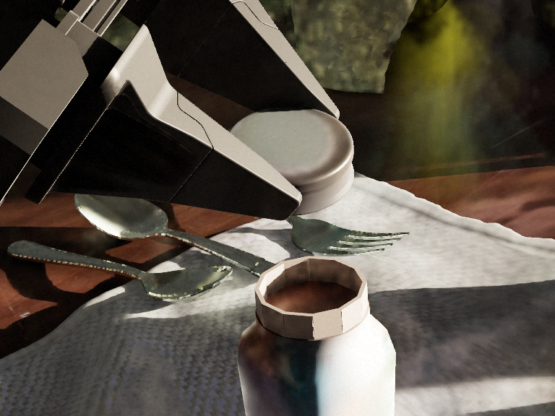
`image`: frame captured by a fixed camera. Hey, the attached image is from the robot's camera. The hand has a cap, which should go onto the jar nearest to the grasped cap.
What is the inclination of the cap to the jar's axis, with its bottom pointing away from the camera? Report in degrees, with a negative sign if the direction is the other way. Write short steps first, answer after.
If it were straight, the cap would be seen about 62° from end-on
It's seen about 52° from end-on
Its back end leans 62 - 52 = 10° toward the camera, so its bottom points away from the camera
Answer: +10
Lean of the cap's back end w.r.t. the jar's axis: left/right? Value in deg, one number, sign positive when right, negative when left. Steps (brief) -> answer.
Bottom at (288, 174)
10 mm back along its center line: (287, 150)
If it were straight, that would be at (286, 146)
The difference has a component of 1.4 px right
At about 3.15 px/mm, that's 1.4 / 3.15 = 0.4 mm
Its back end leans asin(0.4 / 10) = 2° that way, so its bottom points left
Answer: +2
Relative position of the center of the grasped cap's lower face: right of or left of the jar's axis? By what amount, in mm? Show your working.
Bottom at (288, 174), jar at (310, 285)
Gap along the axis ≈ 30.7 mm
Pushed straight on, it lands at (294, 256)
Its miss has a component of 14.2 px left
Scale that way ≈ 3.06 px/mm
Offset = 14.2 / 3.06 = 4.6 mm
Answer: left, 4.6 mm
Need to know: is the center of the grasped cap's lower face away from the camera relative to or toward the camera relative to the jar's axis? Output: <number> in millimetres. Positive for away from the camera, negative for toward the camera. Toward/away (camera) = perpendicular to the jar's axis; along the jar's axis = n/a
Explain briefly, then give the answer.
Bottom at (288, 174), jar at (310, 285)
Gap along the axis ≈ 30.7 mm
Pushed straight on, it lands at (294, 256)
Its miss has a component of 29.8 px away from the camera
Scale that way ≈ 1.61 px/mm
Offset = 29.8 / 1.61 = 18.5 mm
Answer: +18.5
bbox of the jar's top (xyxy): [255, 256, 365, 315]
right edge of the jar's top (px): (366, 281)
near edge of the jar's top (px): (313, 316)
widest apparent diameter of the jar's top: 111 px
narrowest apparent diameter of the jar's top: 59 px
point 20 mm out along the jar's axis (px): (306, 231)
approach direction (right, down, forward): [0.07, 0.87, 0.48]
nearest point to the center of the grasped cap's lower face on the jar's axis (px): (304, 201)
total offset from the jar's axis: 19.1 mm
